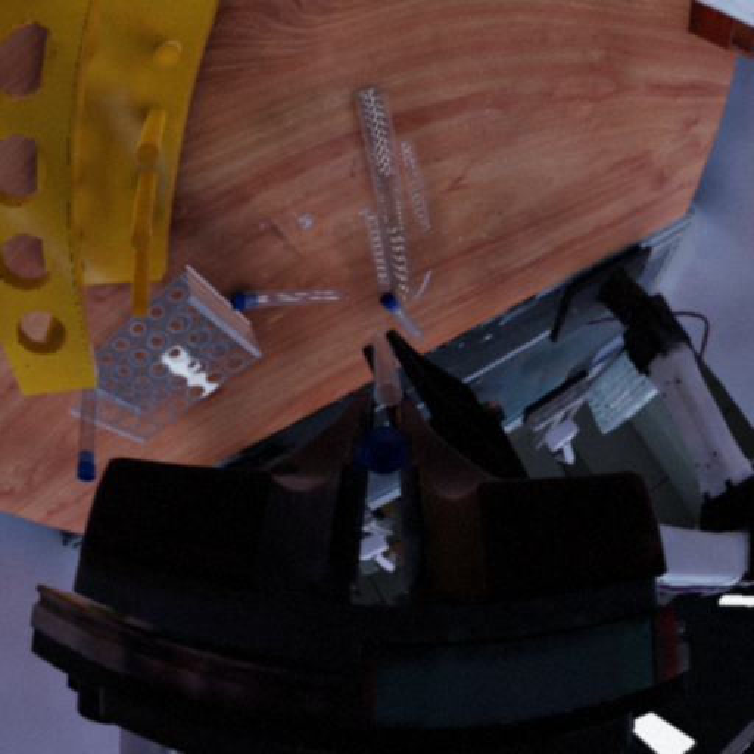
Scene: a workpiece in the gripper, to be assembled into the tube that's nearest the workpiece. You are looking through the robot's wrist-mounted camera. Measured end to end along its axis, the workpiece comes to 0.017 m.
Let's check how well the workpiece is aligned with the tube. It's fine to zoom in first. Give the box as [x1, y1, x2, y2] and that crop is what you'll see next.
[310, 350, 470, 510]
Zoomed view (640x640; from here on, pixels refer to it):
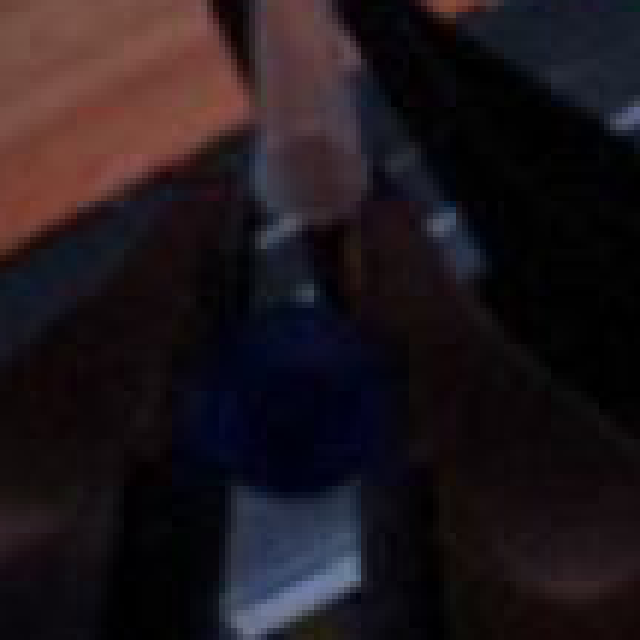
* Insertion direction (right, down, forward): [-0.03, -0.43, 0.90]
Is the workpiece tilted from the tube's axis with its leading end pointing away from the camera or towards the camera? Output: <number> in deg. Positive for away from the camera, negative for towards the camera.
11
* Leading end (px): (295,348)
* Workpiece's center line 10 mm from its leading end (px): (292,396)
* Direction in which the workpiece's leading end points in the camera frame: [0.04, -0.26, 0.96]
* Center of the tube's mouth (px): (311,176)
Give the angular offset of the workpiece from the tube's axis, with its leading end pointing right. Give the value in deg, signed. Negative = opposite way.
3
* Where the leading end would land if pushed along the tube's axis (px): (284,195)
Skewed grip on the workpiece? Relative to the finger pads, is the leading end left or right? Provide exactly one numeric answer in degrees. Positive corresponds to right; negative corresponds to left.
0
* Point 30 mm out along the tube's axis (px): (329,334)
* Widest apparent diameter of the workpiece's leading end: 121 px
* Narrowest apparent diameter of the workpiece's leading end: 109 px
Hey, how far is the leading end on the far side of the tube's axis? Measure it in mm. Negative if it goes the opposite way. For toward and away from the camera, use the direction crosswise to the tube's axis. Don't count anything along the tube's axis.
2
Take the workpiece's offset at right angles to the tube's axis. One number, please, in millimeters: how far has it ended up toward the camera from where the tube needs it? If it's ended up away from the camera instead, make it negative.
-2 mm
